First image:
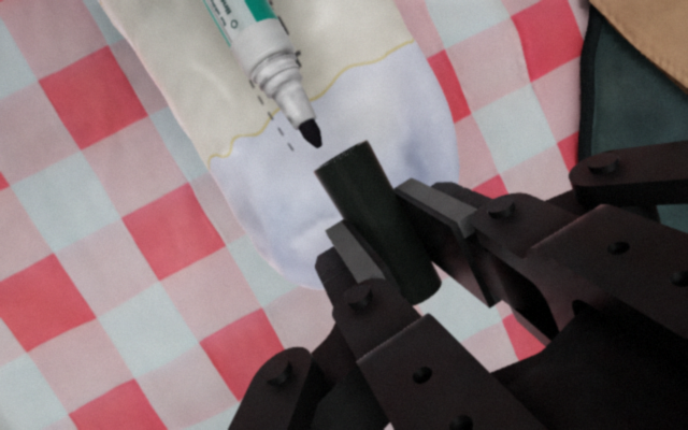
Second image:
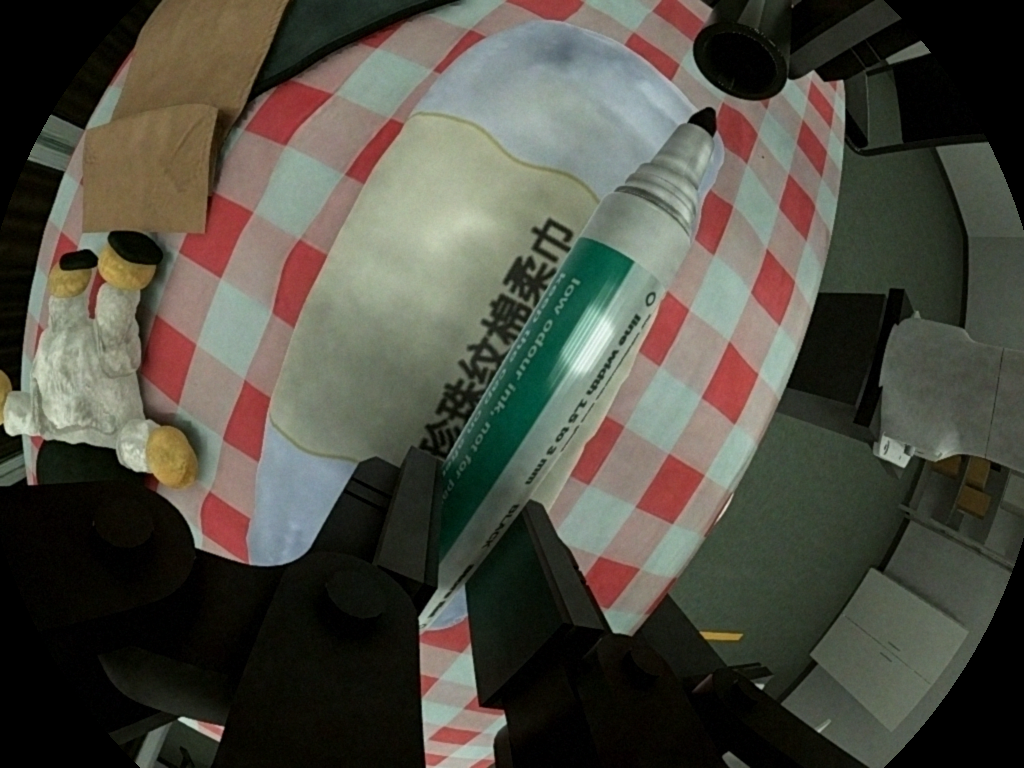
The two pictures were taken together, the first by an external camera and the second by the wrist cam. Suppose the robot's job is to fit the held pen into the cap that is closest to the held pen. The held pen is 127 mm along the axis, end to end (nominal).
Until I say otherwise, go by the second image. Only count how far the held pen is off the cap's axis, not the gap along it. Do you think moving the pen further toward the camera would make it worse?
No
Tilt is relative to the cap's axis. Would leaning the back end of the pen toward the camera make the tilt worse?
No
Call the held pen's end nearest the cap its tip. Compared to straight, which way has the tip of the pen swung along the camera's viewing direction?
Toward the camera
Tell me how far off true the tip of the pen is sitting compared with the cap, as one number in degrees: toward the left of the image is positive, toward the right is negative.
-5°
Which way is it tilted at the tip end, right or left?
right
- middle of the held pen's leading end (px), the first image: (319, 147)
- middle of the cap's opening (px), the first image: (339, 155)
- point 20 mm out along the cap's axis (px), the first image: (299, 86)
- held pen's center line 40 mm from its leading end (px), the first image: (247, 23)
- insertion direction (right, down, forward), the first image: [0.51, 0.85, 0.15]
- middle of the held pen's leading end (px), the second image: (711, 109)
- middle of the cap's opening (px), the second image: (739, 64)
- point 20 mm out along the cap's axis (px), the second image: (713, 135)
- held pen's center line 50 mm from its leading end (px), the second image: (573, 344)
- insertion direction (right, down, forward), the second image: [0.46, -0.88, -0.08]
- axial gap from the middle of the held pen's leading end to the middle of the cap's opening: 4.4 mm
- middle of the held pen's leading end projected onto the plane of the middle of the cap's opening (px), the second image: (716, 96)
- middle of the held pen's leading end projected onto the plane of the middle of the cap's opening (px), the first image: (327, 160)
